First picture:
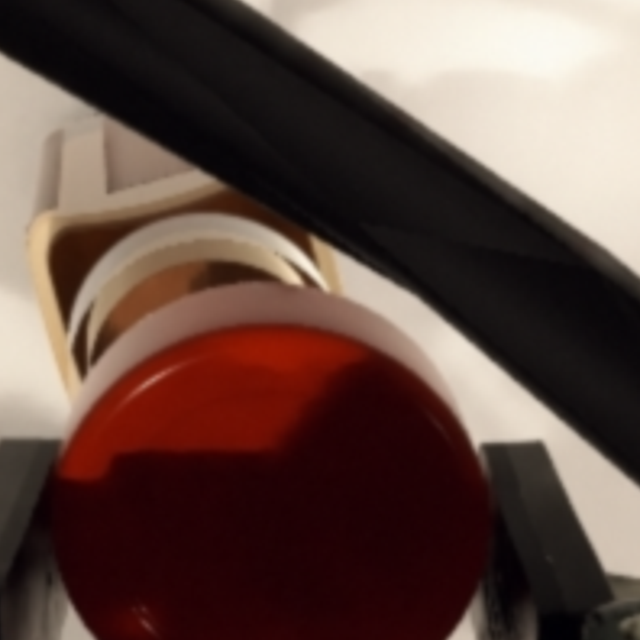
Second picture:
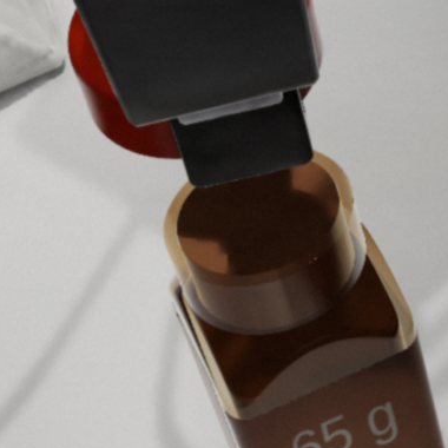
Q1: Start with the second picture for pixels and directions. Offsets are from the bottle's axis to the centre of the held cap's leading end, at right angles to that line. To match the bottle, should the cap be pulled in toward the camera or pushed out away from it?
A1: Pulled in
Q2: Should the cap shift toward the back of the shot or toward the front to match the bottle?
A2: Toward the front
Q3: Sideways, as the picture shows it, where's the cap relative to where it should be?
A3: Too far left
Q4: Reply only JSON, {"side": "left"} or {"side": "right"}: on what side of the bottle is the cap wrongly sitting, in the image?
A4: {"side": "left"}
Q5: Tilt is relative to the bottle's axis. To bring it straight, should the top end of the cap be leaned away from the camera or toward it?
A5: Lean it 5 degrees away from the camera.
